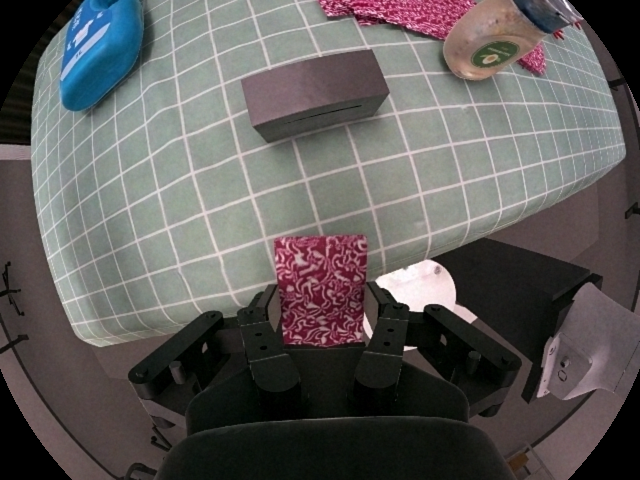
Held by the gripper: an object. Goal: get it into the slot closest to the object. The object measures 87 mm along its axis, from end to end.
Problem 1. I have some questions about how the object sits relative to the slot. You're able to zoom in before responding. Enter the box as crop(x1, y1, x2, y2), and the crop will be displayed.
crop(170, 0, 540, 370)
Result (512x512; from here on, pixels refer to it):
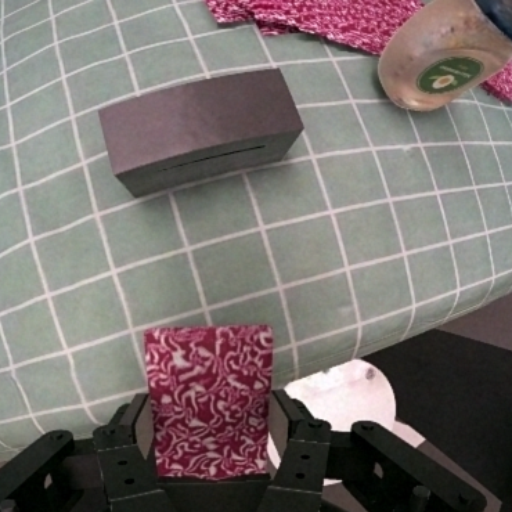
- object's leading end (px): (208, 326)

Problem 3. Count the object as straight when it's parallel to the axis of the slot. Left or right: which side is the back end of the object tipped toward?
Left

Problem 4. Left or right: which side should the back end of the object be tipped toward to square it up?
Right
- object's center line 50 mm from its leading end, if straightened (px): (237, 428)
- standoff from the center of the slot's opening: 80 mm

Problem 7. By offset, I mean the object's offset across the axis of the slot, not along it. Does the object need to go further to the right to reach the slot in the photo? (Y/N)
Y
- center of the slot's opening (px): (211, 157)
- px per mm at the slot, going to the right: 1.9
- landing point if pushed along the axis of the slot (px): (158, 151)

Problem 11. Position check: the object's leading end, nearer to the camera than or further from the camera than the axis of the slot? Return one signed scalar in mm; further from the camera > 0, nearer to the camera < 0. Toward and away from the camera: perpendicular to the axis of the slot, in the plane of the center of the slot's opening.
-28

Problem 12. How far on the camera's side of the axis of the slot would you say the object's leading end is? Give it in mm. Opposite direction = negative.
+28

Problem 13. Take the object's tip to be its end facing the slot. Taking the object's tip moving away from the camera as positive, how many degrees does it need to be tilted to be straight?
4°

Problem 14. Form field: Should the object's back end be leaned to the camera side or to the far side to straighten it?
The back end should be leaned 4° to the camera side.
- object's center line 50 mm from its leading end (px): (211, 427)
